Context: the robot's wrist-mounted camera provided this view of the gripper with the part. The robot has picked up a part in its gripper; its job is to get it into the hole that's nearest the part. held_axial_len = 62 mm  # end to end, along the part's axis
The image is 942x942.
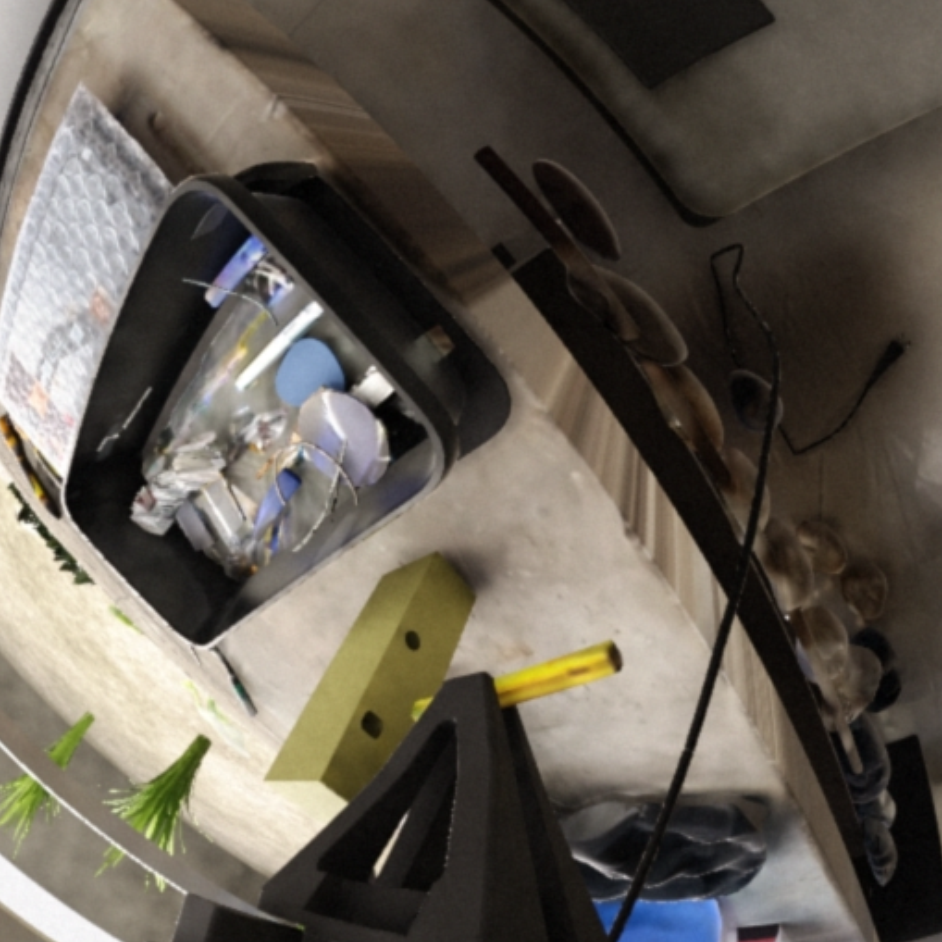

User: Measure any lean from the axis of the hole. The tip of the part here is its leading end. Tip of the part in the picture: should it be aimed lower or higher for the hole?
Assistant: higher

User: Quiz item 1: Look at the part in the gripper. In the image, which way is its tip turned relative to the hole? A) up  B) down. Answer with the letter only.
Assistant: B

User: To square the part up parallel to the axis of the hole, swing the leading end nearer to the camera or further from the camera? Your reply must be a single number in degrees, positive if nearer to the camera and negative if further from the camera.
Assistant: -5

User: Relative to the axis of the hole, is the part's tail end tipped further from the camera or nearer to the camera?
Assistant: Further
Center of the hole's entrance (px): (372, 724)
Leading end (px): (418, 715)
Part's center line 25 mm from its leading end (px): (490, 695)
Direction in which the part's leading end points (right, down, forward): [-0.81, 0.39, 0.44]
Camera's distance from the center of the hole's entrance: 17.2 cm
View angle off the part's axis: 51 degrees
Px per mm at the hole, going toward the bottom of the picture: 3.1

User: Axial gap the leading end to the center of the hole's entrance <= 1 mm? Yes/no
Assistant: No
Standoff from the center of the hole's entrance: 20.8 mm
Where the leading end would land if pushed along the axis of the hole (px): (372, 723)
